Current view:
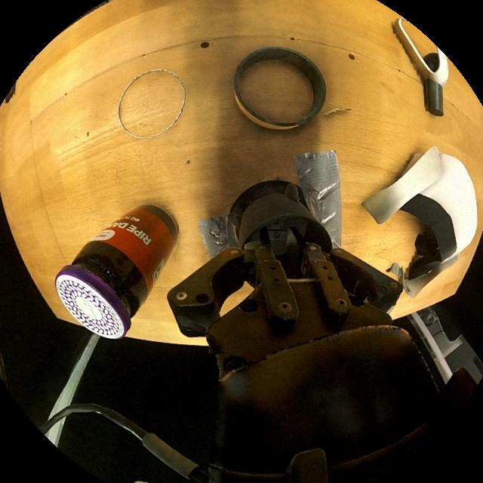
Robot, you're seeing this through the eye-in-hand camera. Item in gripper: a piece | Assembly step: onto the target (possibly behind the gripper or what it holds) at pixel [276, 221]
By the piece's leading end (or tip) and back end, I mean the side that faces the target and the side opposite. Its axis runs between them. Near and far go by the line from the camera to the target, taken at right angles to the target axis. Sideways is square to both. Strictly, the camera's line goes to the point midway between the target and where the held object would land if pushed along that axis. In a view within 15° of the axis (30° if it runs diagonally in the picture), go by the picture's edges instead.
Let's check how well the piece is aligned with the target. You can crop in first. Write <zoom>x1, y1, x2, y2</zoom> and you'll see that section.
<zoom>220, 170, 320, 270</zoom>
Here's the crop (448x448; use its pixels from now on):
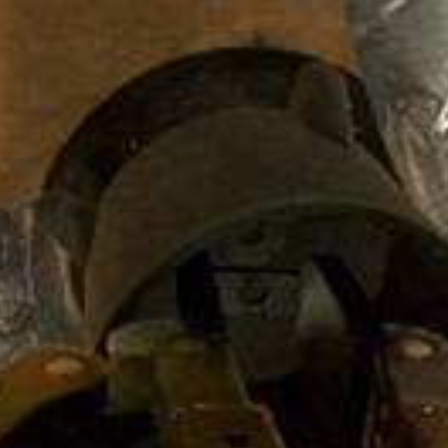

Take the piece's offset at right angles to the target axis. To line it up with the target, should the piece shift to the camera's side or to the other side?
the other side

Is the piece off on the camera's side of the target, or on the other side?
the camera's side

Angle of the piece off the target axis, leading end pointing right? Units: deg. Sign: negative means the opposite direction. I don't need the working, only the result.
1

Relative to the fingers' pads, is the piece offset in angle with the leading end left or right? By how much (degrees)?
Hard to tell from this view: somewhere between 11° left and 44° right. I'd look again from closer, or from another side.

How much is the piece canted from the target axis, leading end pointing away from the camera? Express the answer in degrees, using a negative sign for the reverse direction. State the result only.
-1

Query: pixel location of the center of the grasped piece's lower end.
(251, 288)

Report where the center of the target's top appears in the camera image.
(250, 232)

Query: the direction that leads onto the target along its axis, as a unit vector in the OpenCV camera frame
[0.00, -0.46, 0.89]

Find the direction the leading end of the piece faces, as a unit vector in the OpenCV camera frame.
[0.01, -0.48, 0.88]

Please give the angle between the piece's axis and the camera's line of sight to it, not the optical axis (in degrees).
28°

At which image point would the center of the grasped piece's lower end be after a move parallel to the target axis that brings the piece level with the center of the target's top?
(227, 228)
